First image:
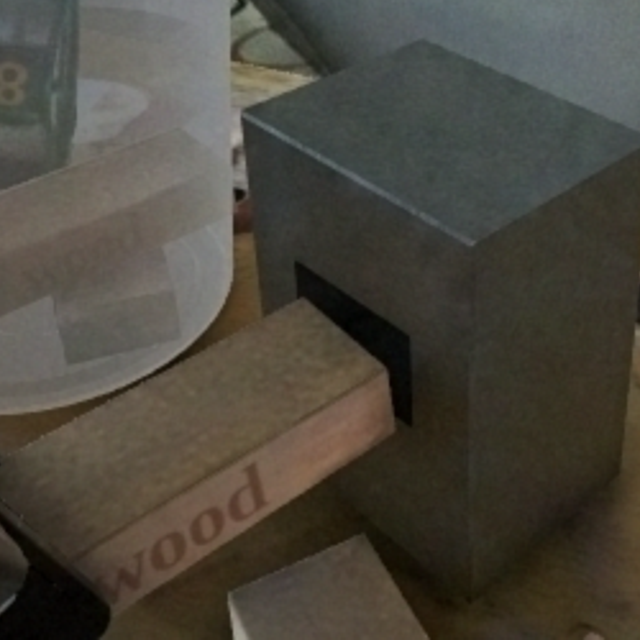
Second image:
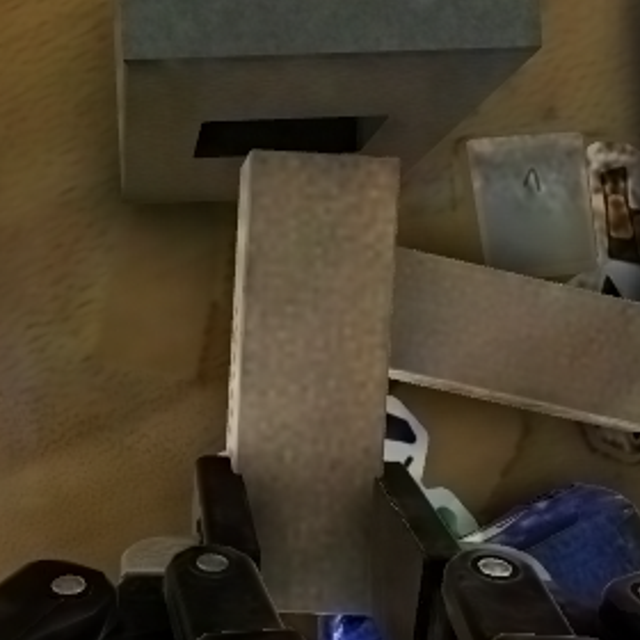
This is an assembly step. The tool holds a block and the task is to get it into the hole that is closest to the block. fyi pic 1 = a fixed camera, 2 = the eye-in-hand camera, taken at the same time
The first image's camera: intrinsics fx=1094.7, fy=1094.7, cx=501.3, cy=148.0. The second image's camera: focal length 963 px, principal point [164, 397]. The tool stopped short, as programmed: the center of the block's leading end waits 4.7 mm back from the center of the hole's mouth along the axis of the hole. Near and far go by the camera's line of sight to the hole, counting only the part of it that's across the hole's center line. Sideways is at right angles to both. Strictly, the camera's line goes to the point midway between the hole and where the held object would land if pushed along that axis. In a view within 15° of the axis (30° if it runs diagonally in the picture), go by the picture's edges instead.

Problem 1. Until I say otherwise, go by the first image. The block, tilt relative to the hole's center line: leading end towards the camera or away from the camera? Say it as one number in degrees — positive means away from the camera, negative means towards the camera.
-7

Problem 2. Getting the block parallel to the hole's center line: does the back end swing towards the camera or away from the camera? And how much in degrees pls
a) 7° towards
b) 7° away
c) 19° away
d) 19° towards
a

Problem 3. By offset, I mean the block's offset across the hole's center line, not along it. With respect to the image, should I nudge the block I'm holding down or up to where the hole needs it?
up

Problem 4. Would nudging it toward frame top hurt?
No

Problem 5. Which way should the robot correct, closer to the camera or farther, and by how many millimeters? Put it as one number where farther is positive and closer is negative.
+4.3 mm

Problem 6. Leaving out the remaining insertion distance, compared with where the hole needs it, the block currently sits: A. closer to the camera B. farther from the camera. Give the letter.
A

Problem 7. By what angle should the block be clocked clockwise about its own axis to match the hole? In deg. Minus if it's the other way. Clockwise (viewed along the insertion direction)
1

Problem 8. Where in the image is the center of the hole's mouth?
[352, 342]

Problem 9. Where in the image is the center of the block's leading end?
[349, 362]

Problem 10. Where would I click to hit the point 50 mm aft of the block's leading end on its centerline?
[62, 532]

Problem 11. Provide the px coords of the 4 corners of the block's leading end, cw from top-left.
[303, 294], [388, 367], [397, 432], [314, 357]

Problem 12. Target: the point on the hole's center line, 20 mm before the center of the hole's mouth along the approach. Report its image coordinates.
[257, 399]

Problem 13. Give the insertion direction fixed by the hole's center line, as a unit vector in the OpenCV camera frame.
[0.68, -0.35, 0.64]

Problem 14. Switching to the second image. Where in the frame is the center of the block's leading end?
[317, 161]

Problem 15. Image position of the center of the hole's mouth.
[285, 137]

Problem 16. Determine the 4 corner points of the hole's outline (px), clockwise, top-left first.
[201, 121], [390, 114], [359, 152], [192, 158]

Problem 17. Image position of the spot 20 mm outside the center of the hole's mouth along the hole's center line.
[292, 254]

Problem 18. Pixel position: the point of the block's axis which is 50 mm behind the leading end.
[301, 455]

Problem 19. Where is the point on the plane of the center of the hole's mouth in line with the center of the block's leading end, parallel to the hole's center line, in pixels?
[316, 134]

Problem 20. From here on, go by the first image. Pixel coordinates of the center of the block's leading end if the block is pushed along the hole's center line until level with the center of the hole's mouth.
[370, 349]

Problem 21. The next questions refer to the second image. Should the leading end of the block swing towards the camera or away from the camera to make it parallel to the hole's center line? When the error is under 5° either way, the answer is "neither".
neither

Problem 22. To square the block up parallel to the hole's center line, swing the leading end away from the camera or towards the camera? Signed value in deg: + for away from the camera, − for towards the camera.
3
